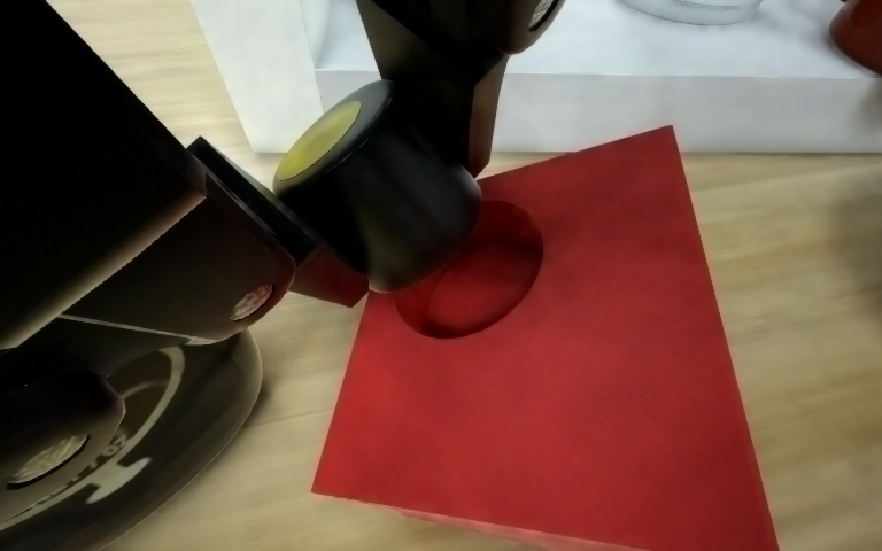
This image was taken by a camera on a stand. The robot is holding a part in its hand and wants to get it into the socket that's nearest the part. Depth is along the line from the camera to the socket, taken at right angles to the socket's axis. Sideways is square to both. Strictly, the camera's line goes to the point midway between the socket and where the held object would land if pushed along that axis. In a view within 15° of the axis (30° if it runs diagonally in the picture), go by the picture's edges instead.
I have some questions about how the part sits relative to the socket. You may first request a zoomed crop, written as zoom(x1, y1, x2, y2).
zoom(290, 120, 620, 450)
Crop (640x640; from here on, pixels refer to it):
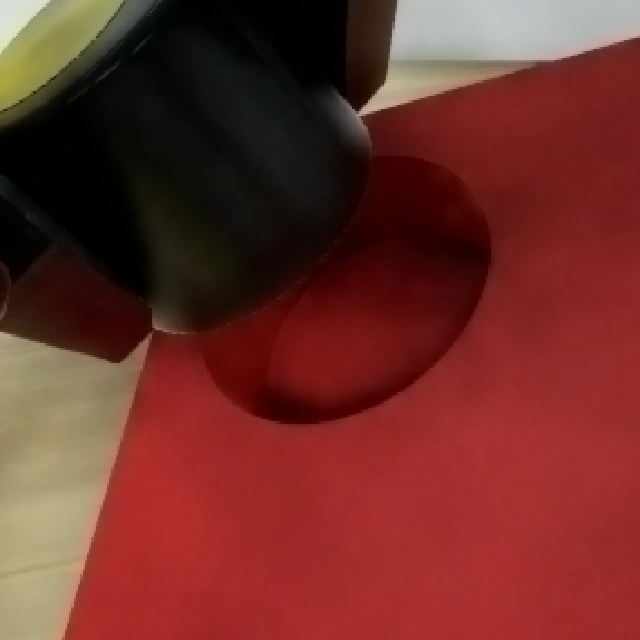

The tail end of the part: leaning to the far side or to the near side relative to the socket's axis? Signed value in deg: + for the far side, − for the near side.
+6

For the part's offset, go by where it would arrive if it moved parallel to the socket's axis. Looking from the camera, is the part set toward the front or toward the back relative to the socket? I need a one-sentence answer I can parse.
It is set toward the back.

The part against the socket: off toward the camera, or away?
away
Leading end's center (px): (244, 213)
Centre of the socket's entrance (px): (333, 277)
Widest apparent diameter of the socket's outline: 322 px
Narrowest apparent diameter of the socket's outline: 229 px
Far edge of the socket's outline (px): (269, 202)
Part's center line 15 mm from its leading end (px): (156, 114)
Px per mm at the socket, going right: 9.2
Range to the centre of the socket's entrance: 8.4 cm
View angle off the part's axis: 59°
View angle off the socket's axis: 45°
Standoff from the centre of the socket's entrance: 8 mm
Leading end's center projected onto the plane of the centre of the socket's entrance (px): (280, 256)
